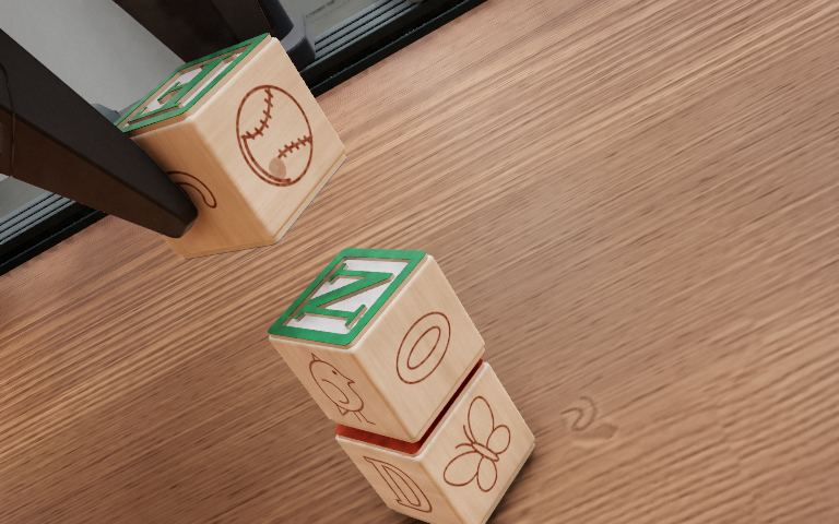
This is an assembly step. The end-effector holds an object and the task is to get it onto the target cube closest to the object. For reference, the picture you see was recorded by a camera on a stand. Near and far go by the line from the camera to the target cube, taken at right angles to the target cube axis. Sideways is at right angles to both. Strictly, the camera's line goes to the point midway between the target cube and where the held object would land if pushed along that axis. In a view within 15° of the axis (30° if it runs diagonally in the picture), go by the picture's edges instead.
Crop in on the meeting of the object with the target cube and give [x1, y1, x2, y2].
[170, 90, 560, 480]
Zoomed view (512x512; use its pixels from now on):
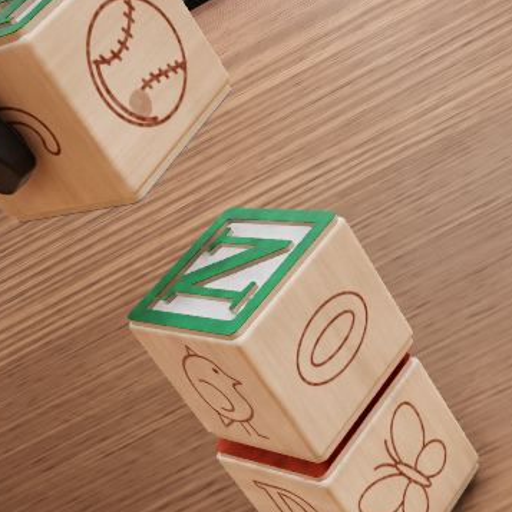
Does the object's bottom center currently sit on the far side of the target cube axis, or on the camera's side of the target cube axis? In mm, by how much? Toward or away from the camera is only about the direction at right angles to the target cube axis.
3 mm to the far side
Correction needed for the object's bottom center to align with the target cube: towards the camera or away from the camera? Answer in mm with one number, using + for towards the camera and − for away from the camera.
3
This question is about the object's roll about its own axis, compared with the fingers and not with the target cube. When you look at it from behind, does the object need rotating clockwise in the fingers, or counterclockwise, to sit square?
clockwise
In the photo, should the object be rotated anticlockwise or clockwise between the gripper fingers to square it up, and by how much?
It should be rotated 12° clockwise between the fingers.
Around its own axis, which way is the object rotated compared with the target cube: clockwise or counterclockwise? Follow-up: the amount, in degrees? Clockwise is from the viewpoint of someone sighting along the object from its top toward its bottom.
11° counterclockwise
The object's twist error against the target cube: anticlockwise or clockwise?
The twist error is anticlockwise.
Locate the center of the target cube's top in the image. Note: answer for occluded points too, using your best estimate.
x=229, y=265
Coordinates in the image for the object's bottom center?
x=125, y=155
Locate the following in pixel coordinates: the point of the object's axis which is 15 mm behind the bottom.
x=71, y=77
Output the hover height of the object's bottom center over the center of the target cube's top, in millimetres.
25
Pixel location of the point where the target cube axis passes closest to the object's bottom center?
x=148, y=148
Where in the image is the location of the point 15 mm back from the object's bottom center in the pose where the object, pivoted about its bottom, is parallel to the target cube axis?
x=71, y=78
